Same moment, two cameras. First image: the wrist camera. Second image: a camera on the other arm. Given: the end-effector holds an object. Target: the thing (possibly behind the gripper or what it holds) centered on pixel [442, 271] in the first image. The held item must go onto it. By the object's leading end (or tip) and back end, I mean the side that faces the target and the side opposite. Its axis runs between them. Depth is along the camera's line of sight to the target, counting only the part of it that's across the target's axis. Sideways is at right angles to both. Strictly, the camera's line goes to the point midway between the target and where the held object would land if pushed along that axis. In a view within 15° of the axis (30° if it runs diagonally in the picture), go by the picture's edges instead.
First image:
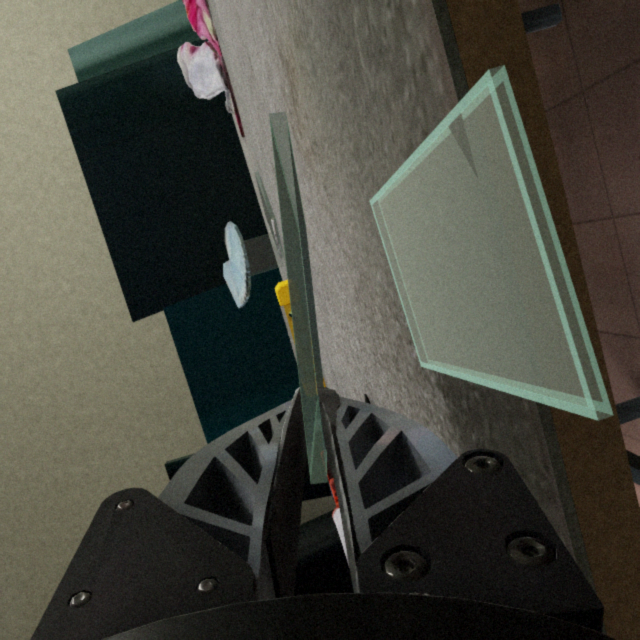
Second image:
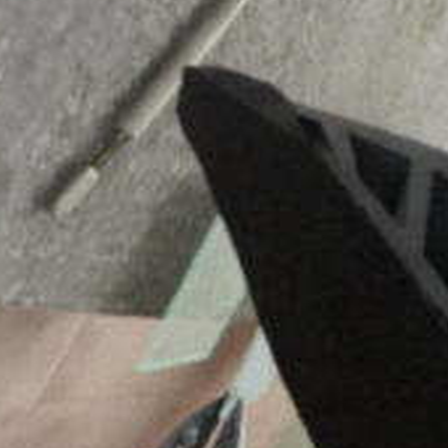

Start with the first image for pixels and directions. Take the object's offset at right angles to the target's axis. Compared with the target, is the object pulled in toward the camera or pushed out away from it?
Pushed out
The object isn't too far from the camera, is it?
Yes, it is.
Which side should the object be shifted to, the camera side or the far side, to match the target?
The camera side, 6.6 mm.
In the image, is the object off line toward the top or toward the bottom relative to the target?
Toward the top
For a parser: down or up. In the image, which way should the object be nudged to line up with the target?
down
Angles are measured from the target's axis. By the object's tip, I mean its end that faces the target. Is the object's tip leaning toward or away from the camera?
It's leaning toward the camera.
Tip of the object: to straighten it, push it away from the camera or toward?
Away
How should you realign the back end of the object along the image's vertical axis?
Tilt it down
